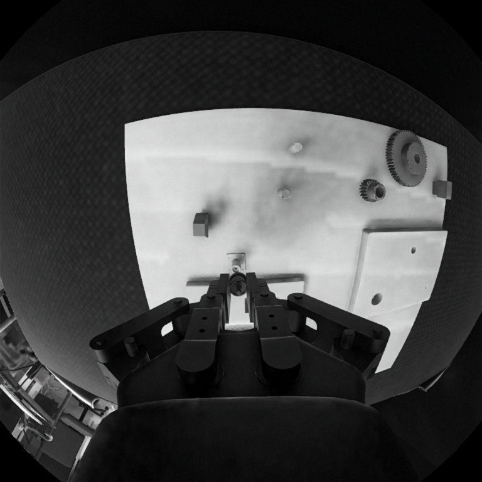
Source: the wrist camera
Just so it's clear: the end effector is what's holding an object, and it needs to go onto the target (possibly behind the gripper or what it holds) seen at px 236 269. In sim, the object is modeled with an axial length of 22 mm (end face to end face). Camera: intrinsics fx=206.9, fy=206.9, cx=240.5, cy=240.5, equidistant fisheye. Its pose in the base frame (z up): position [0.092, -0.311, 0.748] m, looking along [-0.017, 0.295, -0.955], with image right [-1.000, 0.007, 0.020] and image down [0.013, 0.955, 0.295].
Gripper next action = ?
Tilt the object's tail end 4° away from the viewer, pivoting on its leading end. Move the object 1.6 mm to the left and 1.8 mm toward the viewer. Then slide it straight on.

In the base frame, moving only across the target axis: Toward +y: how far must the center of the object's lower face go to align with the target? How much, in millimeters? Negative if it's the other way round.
-1.8

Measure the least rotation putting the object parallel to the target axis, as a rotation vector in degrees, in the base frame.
[-4, 0, 0]

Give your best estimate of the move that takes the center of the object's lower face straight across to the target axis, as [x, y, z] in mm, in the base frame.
[1.6, -1.8, 0.0]
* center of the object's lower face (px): (238, 280)
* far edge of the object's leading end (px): (238, 288)
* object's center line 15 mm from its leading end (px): (238, 288)
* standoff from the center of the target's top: 17.0 mm
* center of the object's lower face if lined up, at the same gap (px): (236, 278)
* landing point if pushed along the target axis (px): (237, 271)
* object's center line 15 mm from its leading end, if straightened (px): (238, 290)
